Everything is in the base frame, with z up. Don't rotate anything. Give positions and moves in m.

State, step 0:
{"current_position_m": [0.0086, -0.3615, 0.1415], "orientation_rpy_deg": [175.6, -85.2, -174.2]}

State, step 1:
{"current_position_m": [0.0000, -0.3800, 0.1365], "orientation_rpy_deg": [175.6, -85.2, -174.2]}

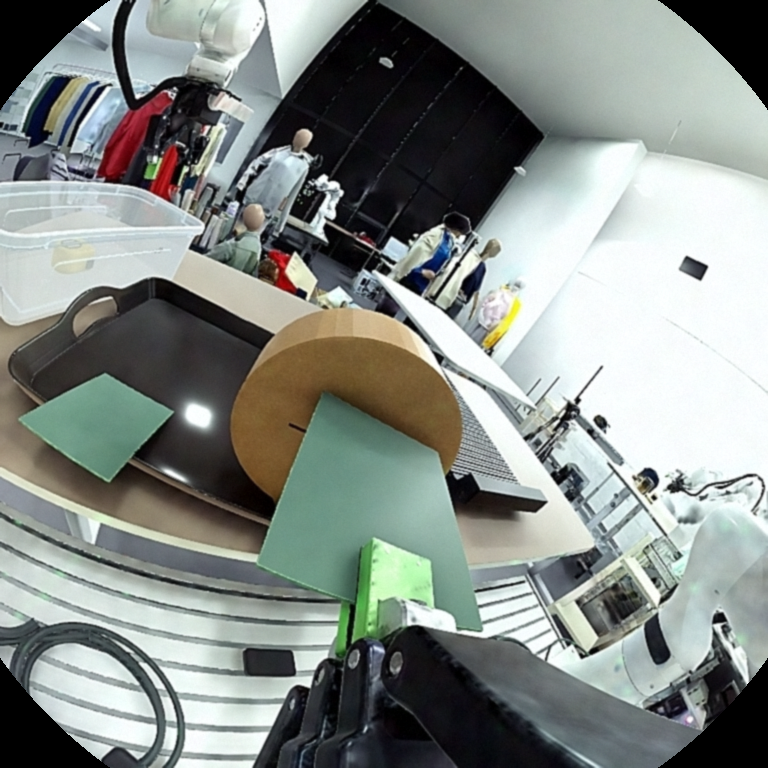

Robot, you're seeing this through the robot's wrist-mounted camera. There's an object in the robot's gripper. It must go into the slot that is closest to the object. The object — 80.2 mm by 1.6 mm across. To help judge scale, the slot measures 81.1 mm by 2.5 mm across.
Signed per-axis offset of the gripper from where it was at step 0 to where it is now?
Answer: [-0.0086, -0.0185, -0.0050]
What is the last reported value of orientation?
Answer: [175.6, -85.2, -174.2]
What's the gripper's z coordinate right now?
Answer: 0.1365
